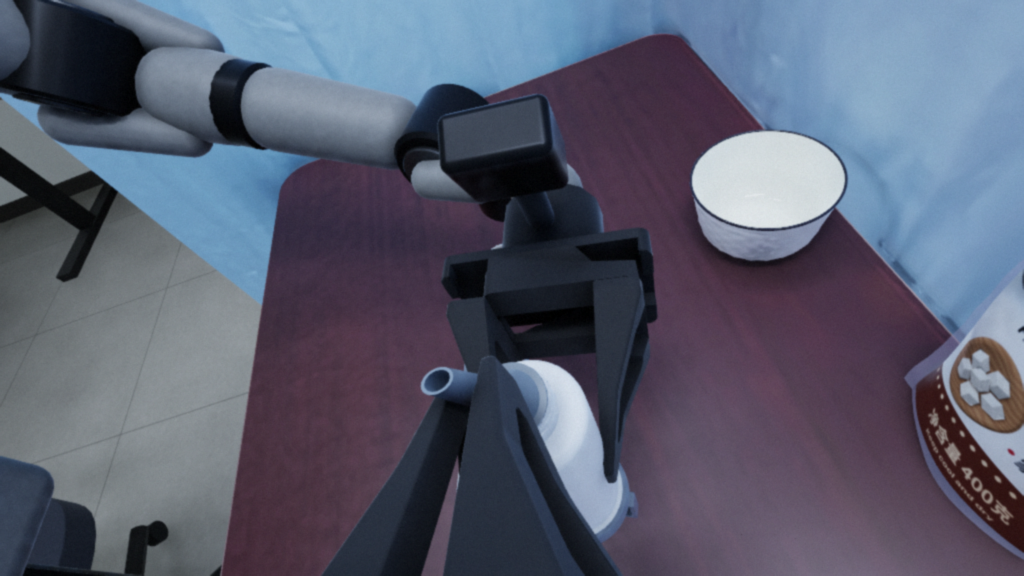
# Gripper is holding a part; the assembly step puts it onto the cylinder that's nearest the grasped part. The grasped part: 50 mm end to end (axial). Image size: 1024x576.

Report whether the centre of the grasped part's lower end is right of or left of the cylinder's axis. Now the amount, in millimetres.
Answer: Right, 2 mm

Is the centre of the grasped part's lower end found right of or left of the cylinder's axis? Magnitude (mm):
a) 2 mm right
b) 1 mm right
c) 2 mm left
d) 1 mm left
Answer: a

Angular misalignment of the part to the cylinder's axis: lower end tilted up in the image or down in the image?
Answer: Up

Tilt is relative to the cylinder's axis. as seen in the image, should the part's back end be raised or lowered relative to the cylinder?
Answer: it should be raised.

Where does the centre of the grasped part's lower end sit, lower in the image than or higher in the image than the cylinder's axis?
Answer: Lower

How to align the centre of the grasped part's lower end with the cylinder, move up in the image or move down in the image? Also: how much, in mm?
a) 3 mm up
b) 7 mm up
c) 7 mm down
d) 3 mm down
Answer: a

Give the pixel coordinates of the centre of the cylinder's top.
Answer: [512, 398]

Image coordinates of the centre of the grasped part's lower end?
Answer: [512, 399]

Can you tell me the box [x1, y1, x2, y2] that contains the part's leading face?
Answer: [478, 362, 547, 438]

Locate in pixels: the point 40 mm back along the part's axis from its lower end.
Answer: [452, 384]

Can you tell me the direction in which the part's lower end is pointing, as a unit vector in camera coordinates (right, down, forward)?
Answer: [0.35, 0.29, 0.89]

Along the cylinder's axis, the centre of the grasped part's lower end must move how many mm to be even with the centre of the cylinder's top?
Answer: 7 mm

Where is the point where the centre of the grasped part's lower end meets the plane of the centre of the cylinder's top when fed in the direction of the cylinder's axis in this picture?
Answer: [517, 407]

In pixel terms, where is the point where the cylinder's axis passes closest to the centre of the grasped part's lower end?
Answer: [506, 390]

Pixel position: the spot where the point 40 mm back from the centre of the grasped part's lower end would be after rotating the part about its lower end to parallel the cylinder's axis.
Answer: [468, 336]
